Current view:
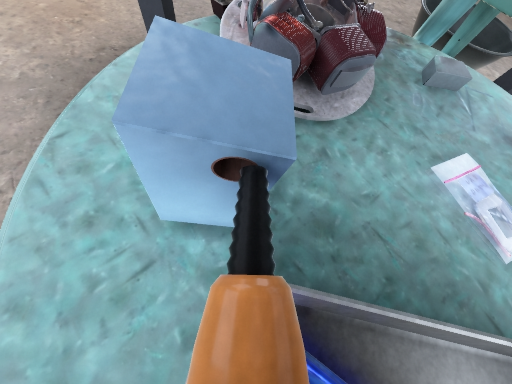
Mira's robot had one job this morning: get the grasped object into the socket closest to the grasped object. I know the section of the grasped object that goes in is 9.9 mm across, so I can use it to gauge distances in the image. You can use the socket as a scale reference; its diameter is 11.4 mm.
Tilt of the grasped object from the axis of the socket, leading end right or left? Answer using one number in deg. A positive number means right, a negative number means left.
-1
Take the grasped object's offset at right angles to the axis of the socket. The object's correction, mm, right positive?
-4 mm
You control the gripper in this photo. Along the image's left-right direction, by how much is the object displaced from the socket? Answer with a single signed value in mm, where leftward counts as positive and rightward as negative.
-4 mm
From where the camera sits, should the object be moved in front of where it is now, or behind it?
behind
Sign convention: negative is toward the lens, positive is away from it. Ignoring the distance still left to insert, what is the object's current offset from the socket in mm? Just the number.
-3
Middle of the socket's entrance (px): (236, 170)
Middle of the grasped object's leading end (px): (253, 170)
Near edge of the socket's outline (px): (235, 158)
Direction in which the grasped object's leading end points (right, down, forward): [0.02, -0.92, 0.39]
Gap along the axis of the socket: 1 mm
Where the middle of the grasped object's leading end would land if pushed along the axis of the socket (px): (254, 166)
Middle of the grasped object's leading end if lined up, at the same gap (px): (235, 174)
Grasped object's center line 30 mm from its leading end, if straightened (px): (247, 314)
